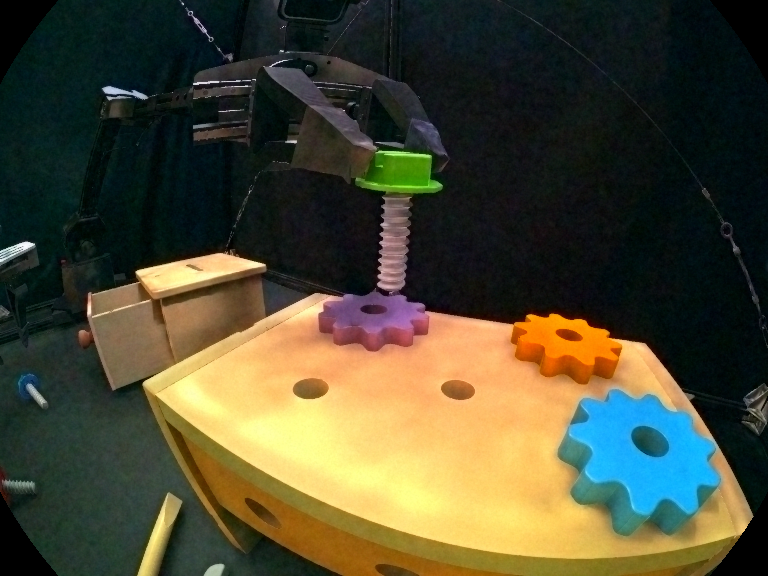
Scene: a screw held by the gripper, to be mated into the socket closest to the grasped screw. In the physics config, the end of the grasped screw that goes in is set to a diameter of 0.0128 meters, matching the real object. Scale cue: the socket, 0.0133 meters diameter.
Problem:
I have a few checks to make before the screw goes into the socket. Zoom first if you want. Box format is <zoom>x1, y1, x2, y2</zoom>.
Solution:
<zoom>270, 140, 480, 350</zoom>
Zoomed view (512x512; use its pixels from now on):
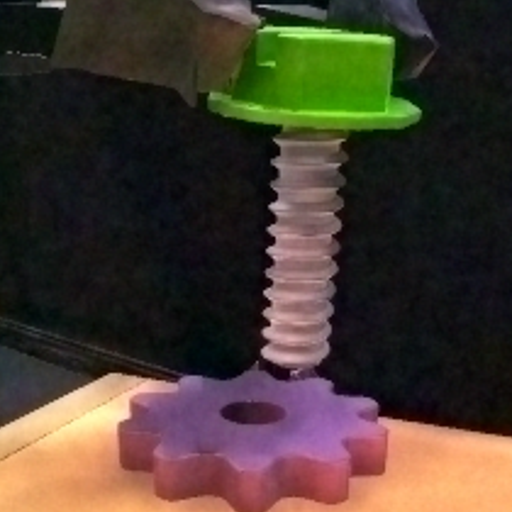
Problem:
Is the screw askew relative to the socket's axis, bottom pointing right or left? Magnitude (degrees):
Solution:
2° left
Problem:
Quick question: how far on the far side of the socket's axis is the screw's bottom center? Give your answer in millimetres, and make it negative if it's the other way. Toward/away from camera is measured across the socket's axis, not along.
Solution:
-5.2
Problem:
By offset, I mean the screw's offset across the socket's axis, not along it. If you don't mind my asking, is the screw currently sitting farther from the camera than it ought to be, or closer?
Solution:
closer
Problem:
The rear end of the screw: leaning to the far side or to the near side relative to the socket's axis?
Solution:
Near side
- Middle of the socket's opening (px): (253, 411)
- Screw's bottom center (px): (290, 359)
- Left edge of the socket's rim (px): (220, 411)
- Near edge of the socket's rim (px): (252, 424)
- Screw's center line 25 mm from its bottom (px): (299, 232)
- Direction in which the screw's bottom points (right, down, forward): [-0.06, 0.87, 0.48]
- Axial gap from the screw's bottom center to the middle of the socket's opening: 12.8 mm
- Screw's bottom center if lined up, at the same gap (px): (254, 350)
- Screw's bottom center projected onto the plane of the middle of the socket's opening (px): (288, 422)
